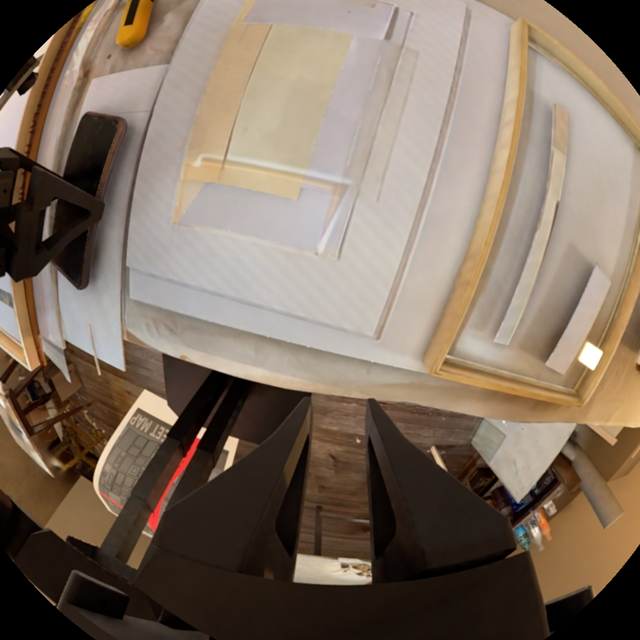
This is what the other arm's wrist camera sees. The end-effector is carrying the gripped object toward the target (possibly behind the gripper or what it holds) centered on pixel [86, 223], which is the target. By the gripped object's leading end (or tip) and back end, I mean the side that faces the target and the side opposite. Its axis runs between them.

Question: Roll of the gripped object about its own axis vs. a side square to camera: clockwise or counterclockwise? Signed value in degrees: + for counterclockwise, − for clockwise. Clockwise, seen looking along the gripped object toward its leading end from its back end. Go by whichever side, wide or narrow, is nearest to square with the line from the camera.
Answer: -17
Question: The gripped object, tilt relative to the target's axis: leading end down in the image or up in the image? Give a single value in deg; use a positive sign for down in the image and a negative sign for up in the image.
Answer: 1
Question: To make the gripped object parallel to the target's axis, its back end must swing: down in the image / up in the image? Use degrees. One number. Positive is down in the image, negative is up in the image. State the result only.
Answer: 1
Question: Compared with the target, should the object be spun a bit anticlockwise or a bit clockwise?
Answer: anticlockwise
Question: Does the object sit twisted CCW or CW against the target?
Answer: It sits twisted 11° CW.
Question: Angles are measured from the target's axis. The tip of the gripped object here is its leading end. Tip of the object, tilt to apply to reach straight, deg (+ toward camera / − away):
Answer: -5°
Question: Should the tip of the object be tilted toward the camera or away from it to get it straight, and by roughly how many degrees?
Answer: Away from the camera, 5°
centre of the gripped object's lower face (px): [82, 199]
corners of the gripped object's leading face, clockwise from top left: [90, 112], [132, 120], [89, 291], [56, 260]
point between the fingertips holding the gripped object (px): [82, 198]
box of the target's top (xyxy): [63, 63, 170, 374]
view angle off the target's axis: 52°
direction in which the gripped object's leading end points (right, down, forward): [0.15, -0.33, 0.93]
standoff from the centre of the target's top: 4.9 mm
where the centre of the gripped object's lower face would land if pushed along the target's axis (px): [86, 199]
